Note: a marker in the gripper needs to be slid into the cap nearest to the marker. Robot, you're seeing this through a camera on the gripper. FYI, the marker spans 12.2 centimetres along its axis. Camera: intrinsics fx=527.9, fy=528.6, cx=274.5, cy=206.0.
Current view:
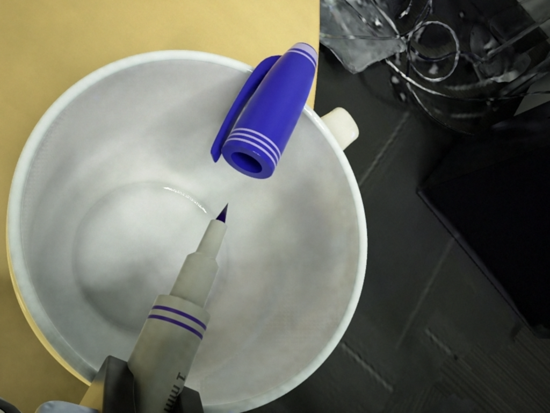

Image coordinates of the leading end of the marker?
(228, 202)
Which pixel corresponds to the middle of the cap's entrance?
(246, 162)
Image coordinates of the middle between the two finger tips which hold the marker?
(133, 408)
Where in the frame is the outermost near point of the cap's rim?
(250, 155)
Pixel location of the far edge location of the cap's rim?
(243, 169)
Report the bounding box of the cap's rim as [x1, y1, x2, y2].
[231, 151, 262, 173]
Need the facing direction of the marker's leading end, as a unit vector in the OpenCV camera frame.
[0.31, -0.83, 0.47]
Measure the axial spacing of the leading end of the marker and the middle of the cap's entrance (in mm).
15.6 mm
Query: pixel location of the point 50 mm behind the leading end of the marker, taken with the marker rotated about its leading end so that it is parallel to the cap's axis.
(147, 356)
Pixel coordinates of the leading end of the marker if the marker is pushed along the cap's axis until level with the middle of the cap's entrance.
(249, 161)
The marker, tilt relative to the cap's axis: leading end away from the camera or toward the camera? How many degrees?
Away, 5°
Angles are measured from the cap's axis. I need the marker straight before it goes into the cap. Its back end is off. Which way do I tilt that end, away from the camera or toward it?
Away from the camera.
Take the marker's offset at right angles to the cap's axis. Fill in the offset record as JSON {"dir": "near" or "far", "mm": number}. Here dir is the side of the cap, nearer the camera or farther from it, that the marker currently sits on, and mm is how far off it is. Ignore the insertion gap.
{"dir": "near", "mm": 1.6}
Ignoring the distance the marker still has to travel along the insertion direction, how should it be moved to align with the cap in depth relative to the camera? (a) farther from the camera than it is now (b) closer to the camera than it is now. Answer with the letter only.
a
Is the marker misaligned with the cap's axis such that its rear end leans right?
Yes
